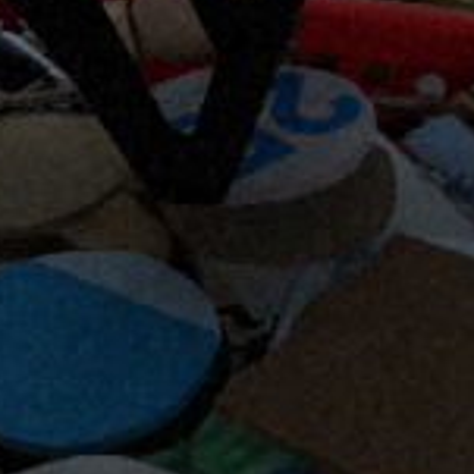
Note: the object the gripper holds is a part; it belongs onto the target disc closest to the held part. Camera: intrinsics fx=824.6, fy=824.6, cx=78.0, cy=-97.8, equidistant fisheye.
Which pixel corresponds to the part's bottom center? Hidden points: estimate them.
[247, 132]

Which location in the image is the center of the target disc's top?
[278, 180]

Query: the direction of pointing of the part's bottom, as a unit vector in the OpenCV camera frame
[0.11, 0.97, 0.22]

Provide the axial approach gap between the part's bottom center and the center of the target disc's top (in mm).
13

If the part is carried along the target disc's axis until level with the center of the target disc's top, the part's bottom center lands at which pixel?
[249, 179]

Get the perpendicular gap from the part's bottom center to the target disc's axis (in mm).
7
